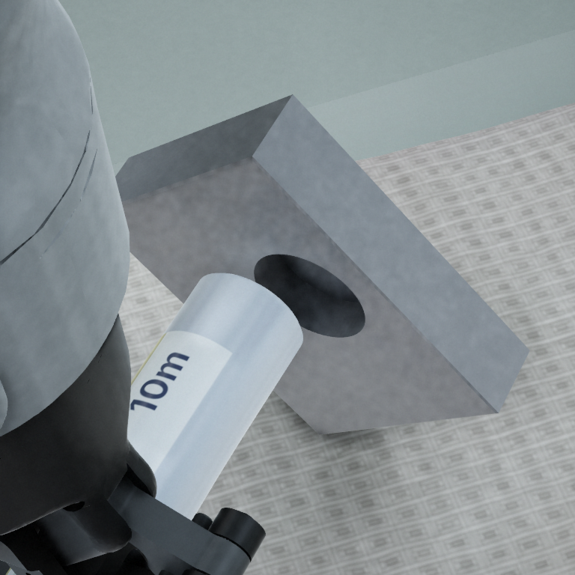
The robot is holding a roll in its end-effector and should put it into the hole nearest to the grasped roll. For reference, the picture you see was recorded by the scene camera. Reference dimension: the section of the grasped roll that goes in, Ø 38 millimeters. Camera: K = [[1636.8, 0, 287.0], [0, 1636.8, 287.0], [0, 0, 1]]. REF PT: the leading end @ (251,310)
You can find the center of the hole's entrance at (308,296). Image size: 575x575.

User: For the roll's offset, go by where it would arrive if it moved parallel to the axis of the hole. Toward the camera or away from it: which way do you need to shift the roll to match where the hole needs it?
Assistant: Toward
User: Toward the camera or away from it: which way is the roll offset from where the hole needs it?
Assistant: Away
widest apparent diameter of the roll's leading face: 120 px
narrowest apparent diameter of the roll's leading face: 56 px
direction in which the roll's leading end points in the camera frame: [0.47, -0.74, 0.49]
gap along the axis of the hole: 11.4 mm
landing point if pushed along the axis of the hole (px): (268,283)
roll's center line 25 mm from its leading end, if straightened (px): (214,371)
